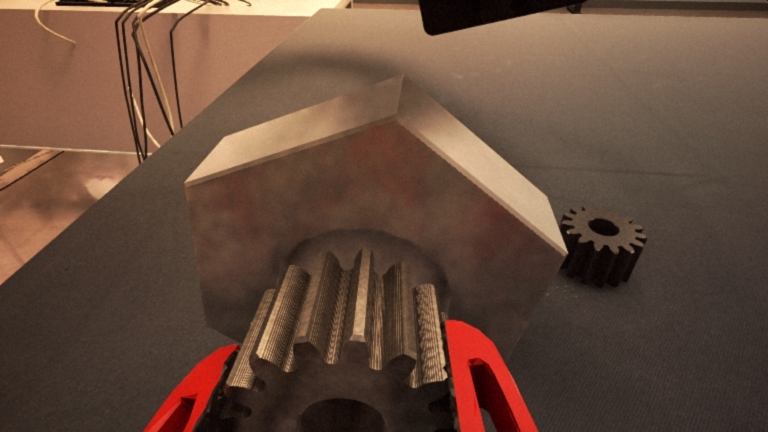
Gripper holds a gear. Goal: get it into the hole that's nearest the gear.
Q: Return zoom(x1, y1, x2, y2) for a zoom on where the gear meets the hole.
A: zoom(200, 52, 580, 432)
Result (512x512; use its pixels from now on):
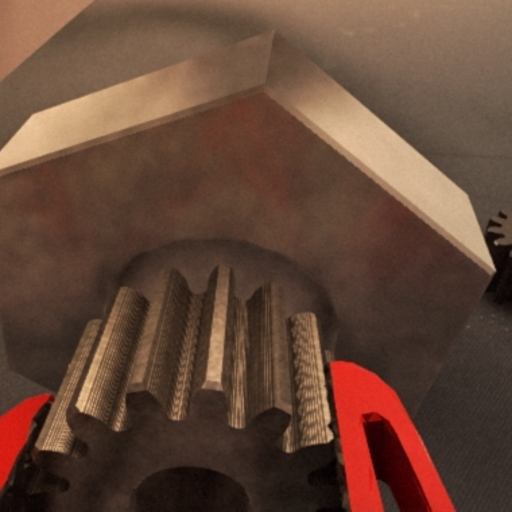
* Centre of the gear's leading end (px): (207, 370)
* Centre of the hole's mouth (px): (219, 328)
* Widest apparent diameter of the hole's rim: 236 px
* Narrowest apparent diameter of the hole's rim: 162 px
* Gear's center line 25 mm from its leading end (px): (191, 505)
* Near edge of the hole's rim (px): (236, 238)
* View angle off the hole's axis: 48°
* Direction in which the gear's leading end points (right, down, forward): [0.02, -0.46, 0.89]
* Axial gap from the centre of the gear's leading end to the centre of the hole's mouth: 13 mm
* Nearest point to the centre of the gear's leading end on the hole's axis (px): (209, 384)
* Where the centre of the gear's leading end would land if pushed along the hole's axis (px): (217, 315)
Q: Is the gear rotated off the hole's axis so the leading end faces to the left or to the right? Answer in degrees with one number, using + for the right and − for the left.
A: -3
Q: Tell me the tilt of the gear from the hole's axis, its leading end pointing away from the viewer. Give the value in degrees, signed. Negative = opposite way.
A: 10
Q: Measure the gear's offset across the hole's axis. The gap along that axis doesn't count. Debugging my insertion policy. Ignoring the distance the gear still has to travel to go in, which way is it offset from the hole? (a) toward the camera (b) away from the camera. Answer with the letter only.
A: a
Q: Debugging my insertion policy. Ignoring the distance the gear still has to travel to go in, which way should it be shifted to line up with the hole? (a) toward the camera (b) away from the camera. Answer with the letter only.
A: b
